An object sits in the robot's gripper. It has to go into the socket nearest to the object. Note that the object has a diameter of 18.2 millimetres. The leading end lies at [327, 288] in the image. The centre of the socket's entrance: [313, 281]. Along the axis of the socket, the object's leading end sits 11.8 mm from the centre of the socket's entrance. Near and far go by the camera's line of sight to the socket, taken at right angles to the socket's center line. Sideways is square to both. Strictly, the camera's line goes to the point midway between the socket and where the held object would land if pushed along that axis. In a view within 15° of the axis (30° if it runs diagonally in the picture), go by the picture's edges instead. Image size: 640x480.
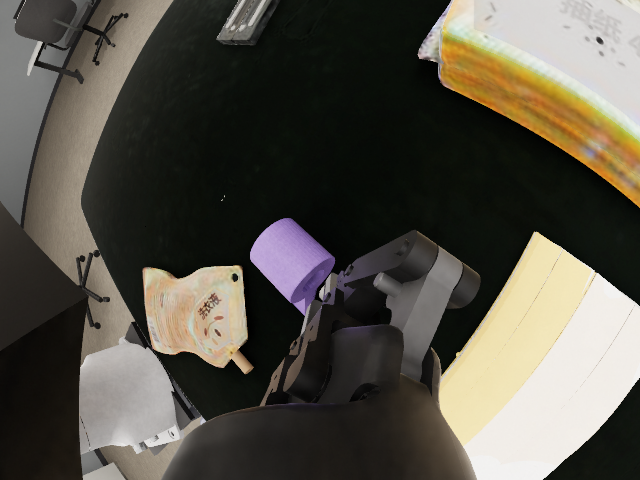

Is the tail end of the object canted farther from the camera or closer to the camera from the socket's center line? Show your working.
If it were straight, the object would be seen about 78° from end-on
It's seen about 64° from end-on
Its tail end leans 78 - 64 = 14° closer to the camera, so its leading end points farther from the camera
Answer: closer

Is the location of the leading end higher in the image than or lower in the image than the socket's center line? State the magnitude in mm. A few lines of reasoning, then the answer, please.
Leading end at [327, 288], socket at [313, 281]
Gap along the axis ≈ 11.8 mm
Pushed straight in, it lands at [314, 276]
Its miss has a component of 4.5 px up in the image
Scale that way ≈ 1.53 px/mm
Offset = 4.5 / 1.53 = 2.9 mm
Answer: 2.9 mm higher
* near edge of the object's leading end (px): [324, 284]
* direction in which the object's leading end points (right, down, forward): [-0.62, -0.56, 0.55]
